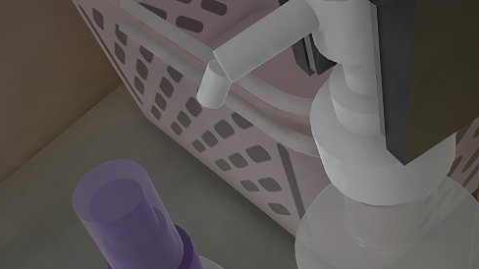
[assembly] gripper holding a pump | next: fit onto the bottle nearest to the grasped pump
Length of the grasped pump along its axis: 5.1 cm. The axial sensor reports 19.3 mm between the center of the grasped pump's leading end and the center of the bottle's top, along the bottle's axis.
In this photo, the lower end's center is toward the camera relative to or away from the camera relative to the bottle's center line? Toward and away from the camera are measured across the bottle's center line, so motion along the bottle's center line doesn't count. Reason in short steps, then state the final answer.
Lower end at (386, 151), bottle at (389, 211)
Gap along the axis ≈ 19.3 mm
Pushed straight on, it lands at (388, 208)
Its miss has a component of 2.3 px away from the camera
Scale that way ≈ 3.52 px/mm
Offset = 2.3 / 3.52 = 0.7 mm
So: away
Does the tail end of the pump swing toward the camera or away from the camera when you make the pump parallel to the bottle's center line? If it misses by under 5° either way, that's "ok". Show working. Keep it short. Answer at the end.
Lower end at (386, 151)
30 mm back along its center line: (363, 58)
If it were straight, that would be at (383, 30)
The difference has a component of 22.1 px toward the camera
At about 3.91 px/mm, that's 22.1 / 3.91 = 5.7 mm
Its tail end leans asin(5.7 / 30) = 11° that way, so its lower end points away from the camera
So: away
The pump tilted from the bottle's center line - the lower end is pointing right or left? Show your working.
Lower end at (386, 151)
30 mm back along its center line: (363, 58)
If it were straight, that would be at (383, 30)
The difference has a component of 20.2 px left
At about 6.54 px/mm, that's 20.2 / 6.54 = 3.1 mm
Its tail end leans asin(3.1 / 30) = 6° that way, so its lower end points right
So: right
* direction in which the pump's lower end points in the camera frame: [0.45, 0.43, 0.79]
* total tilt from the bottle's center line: 12°
